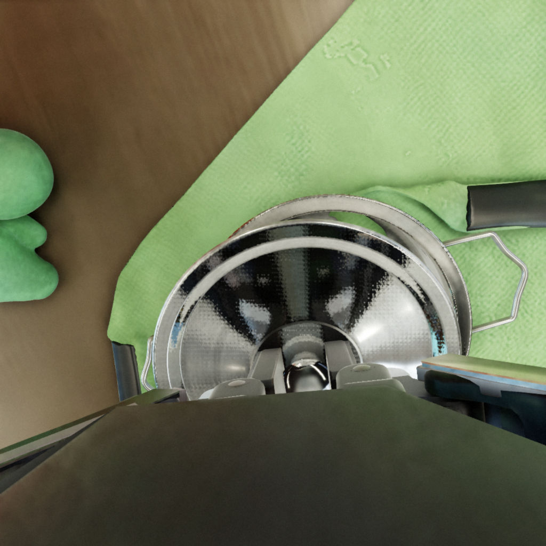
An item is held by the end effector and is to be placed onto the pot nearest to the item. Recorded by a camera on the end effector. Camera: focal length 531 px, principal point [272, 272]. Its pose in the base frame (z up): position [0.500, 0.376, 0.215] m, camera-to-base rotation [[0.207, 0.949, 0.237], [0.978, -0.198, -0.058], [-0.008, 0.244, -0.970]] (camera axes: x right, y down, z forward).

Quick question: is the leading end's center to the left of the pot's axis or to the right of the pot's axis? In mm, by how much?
Left, 10 mm

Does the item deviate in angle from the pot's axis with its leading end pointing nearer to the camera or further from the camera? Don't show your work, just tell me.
Nearer

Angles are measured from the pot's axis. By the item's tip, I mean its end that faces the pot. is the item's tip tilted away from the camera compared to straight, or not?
no

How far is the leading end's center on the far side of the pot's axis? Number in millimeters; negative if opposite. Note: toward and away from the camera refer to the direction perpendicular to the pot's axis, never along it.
0

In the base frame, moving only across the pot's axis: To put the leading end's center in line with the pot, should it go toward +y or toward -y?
+y

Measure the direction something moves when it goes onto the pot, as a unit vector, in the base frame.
[0.00, 0.00, -1.00]

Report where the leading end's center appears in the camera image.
[305, 364]

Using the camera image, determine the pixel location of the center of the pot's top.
[331, 335]

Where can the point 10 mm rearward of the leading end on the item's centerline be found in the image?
[307, 382]

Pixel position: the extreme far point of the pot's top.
[354, 459]

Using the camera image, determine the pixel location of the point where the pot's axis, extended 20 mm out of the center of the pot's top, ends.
[337, 358]

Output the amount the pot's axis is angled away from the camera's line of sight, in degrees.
22°

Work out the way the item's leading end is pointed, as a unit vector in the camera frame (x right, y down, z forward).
[0.00, -0.38, 0.92]

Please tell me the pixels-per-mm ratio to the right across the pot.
2.8

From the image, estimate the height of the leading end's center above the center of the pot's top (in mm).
20 mm

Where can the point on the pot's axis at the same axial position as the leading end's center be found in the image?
[337, 358]

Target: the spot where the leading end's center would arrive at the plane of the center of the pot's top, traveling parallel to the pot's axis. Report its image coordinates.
[303, 341]

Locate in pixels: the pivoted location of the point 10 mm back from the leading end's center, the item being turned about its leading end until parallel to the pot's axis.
[307, 378]
